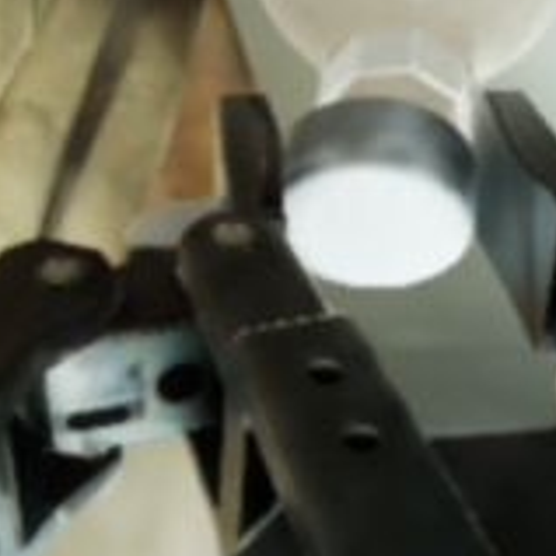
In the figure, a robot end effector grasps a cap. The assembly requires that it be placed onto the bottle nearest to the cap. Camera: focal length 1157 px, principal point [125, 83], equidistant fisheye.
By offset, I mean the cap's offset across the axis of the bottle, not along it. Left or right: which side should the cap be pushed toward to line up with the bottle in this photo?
right
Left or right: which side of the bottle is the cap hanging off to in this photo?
left
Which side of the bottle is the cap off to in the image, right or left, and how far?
Left, 2 mm
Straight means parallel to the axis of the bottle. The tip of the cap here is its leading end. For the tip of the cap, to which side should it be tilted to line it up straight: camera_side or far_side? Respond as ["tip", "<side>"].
["tip", "far_side"]
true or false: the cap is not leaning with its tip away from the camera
true
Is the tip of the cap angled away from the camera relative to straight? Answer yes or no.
no
